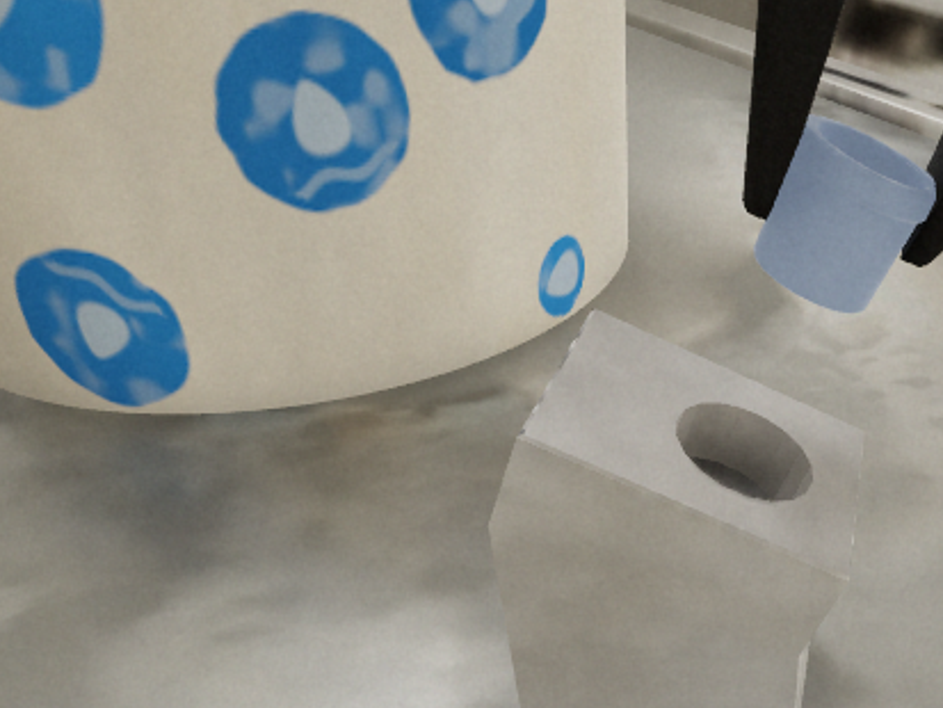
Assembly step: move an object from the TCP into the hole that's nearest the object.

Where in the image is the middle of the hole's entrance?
[745, 450]
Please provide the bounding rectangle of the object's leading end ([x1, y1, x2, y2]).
[752, 245, 865, 315]
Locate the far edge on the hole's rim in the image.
[762, 416]
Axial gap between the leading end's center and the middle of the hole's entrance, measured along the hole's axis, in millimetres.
21.9 mm
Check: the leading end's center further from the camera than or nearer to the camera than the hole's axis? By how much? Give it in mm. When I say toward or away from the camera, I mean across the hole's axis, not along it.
Further, 9.0 mm
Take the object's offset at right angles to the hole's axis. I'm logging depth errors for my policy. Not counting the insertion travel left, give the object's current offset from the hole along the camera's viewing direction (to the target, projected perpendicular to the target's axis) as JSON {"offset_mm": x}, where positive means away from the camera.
{"offset_mm": 9.0}
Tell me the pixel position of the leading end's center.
[809, 279]
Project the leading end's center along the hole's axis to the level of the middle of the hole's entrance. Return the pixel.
[743, 412]
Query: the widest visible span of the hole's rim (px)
149 px
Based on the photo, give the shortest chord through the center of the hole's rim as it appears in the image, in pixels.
78 px
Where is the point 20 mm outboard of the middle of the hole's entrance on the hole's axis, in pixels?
[808, 328]
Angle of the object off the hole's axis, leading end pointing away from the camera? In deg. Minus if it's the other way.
-5
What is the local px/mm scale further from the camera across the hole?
3.8
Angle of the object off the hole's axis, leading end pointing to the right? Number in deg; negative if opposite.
-1
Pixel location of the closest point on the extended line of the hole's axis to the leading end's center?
[815, 315]
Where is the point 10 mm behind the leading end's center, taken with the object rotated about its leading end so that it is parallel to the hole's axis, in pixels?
[844, 209]
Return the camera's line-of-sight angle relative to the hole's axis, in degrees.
58°
